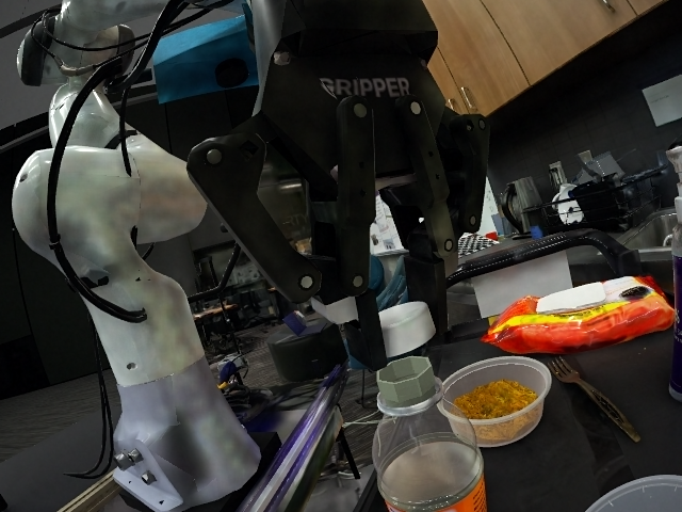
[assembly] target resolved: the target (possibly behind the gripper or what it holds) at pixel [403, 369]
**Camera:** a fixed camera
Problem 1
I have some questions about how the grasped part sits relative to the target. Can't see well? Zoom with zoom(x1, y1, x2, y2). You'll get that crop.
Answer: zoom(330, 290, 460, 420)
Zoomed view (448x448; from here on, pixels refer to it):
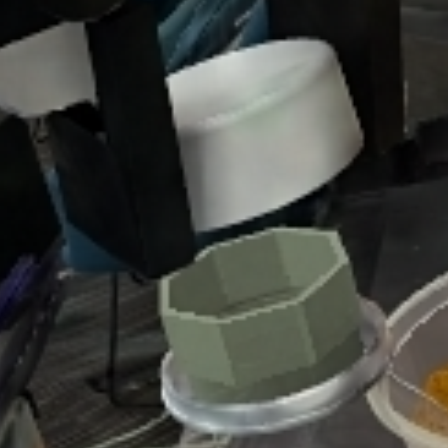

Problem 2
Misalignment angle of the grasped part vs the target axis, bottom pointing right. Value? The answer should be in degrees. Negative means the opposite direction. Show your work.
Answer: Bottom at x=242, y=176
10 mm back along its center line: x=218, y=110
If it were straight, that would be at x=224, y=109
The difference has a component of 5.4 px left
At about 7.44 px/mm, that's 5.4 / 7.44 = 0.7 mm
Its back end leans asin(0.7 / 10) = 4° that way, so its bottom points right
Answer: 4

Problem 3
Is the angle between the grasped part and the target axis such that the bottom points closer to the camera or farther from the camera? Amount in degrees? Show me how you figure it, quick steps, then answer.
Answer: If it were straight, the grasped part would be seen about 70° from end-on
It's seen about 72° from end-on
Its back end leans 72 - 70 = 2° farther from the camera, so its bottom points closer to the camera
Answer: Closer, 2°

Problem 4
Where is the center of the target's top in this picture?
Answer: x=251, y=271

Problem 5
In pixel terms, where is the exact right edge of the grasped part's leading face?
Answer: x=361, y=131

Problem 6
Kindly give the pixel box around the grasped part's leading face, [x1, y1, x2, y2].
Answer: [123, 122, 363, 237]

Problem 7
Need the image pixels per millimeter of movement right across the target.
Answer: 7.0

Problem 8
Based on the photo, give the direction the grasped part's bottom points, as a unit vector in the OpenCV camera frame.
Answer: [0.35, 0.93, -0.01]

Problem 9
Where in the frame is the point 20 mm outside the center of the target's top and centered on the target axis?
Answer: x=216, y=145

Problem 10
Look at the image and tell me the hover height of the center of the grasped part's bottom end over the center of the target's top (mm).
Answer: 15.5 mm

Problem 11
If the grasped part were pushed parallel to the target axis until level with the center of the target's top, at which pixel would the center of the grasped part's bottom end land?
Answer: x=269, y=274

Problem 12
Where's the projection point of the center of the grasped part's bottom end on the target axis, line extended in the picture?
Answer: x=225, y=175

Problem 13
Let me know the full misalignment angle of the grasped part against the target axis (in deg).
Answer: 4°
